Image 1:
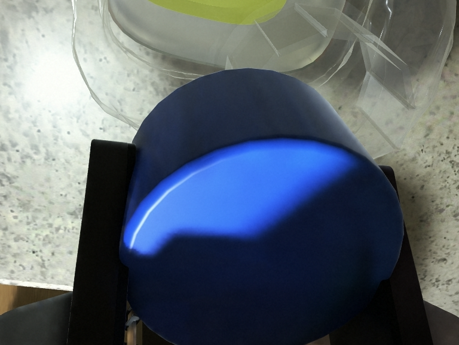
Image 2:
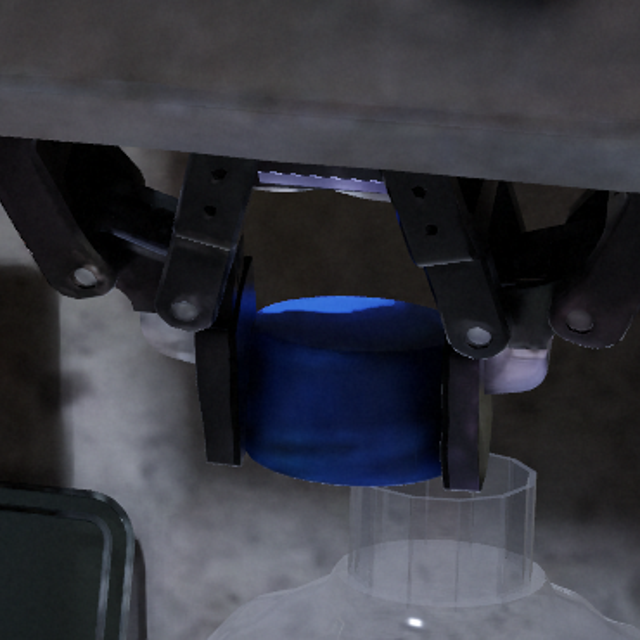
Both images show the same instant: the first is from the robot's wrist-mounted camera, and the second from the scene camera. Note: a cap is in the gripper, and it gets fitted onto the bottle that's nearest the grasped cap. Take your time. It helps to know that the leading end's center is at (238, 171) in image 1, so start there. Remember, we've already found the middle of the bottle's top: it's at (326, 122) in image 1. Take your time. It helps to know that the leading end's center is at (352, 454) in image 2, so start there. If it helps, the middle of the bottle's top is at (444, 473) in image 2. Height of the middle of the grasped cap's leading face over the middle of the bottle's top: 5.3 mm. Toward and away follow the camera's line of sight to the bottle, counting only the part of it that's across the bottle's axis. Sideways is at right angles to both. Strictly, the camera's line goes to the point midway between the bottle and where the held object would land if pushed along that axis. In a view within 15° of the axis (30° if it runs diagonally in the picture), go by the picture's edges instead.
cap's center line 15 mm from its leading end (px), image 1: (253, 220)
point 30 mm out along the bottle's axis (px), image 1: (390, 213)
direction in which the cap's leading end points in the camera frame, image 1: [-0.15, -0.53, 0.83]
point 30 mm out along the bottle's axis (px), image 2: (450, 323)
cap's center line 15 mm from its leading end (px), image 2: (356, 379)
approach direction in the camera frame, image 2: [-0.02, 0.97, 0.24]
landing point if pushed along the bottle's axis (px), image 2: (351, 481)
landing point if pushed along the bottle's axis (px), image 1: (234, 158)

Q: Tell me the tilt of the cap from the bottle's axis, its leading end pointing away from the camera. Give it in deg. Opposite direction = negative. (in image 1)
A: -1

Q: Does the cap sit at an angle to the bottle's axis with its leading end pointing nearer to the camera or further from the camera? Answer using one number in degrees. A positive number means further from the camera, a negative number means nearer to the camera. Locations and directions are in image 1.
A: -1

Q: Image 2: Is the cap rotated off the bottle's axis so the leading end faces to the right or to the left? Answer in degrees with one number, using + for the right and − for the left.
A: -1
